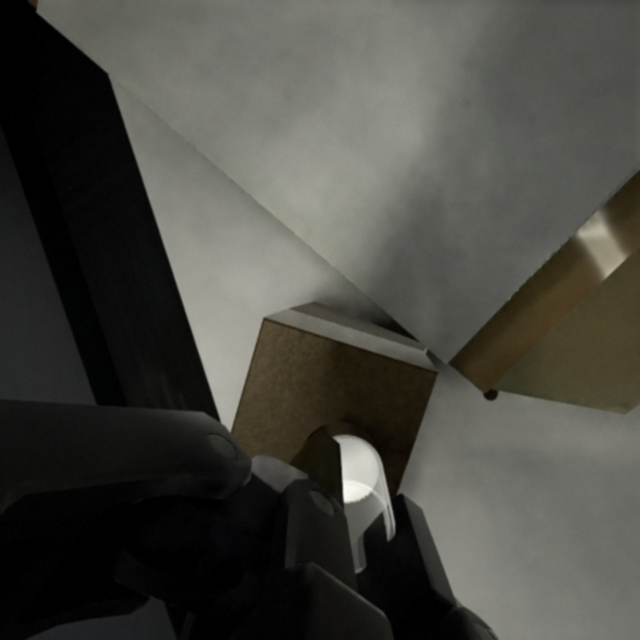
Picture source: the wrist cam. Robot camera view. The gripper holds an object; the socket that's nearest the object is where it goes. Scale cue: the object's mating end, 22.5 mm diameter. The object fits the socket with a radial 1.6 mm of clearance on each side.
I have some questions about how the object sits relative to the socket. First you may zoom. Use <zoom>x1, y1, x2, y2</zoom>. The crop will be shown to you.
<zoom>240, 380, 440, 580</zoom>
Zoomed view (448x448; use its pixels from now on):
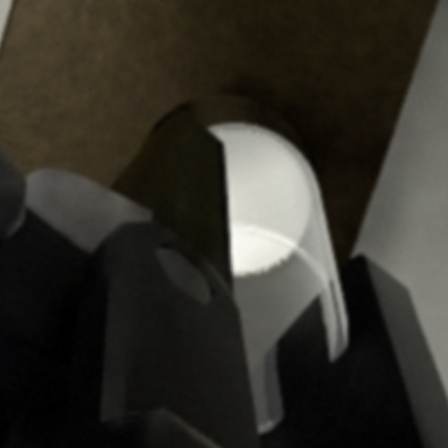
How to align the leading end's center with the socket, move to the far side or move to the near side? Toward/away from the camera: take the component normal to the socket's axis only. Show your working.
Leading end at x=236, y=201, socket at x=224, y=182
Gap along the axis ≈ 10.2 mm
Pushed straight in, it lands at x=240, y=171
Its miss has a component of 14.2 px to the near side
Scale that way ≈ 6.72 px/mm
Offset = 14.2 / 6.72 = 2.1 mm
=> Far side
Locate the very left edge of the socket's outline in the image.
x=136, y=166
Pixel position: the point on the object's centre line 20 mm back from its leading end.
x=235, y=276
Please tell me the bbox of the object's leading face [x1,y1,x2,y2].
[154, 121, 319, 279]
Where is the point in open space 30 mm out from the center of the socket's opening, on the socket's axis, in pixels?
x=206, y=288
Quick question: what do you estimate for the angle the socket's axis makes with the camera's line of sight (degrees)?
23 degrees
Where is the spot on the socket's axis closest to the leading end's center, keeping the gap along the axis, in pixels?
x=219, y=213
